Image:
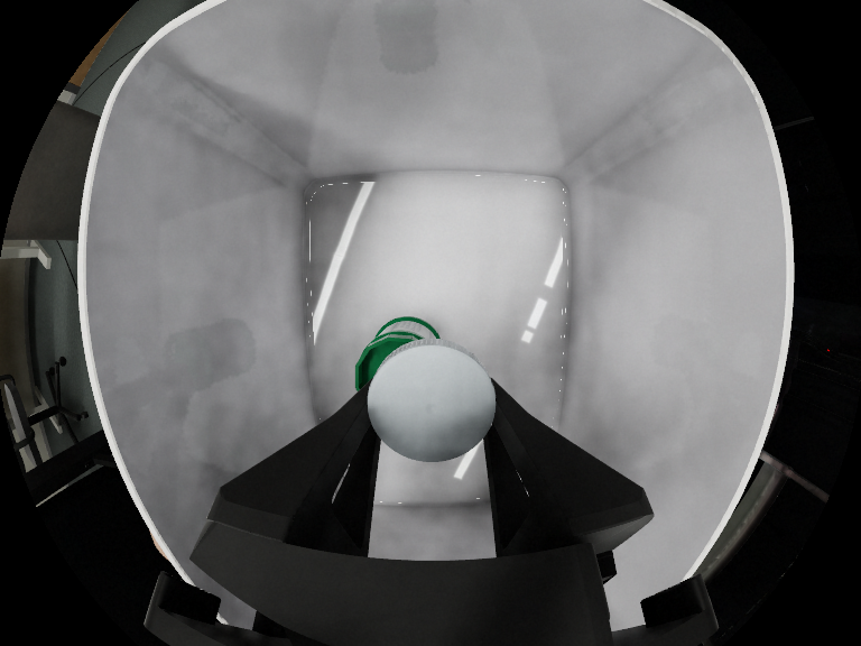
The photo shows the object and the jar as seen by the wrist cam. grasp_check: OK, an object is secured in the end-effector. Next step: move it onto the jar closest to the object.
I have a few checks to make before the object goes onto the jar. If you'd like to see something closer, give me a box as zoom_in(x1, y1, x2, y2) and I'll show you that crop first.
zoom_in(280, 220, 560, 500)
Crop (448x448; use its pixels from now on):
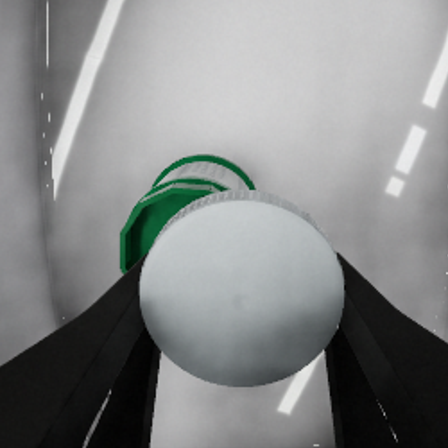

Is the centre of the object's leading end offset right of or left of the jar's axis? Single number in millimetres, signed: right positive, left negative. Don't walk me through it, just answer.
13

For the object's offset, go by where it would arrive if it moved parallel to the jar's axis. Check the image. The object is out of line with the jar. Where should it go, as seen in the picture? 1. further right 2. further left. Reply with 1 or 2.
2

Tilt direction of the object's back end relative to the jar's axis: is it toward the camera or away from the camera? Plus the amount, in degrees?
toward, 1°
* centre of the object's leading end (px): x=242, y=284
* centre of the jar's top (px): x=187, y=257
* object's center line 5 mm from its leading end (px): x=242, y=293
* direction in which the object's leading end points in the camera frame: [0.01, -0.12, 0.99]
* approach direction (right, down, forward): [0.01, -0.14, 0.99]
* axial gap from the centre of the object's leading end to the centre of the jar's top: 17 mm
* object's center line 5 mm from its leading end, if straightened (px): x=242, y=294
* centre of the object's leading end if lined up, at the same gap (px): x=178, y=282
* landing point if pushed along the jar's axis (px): x=242, y=258
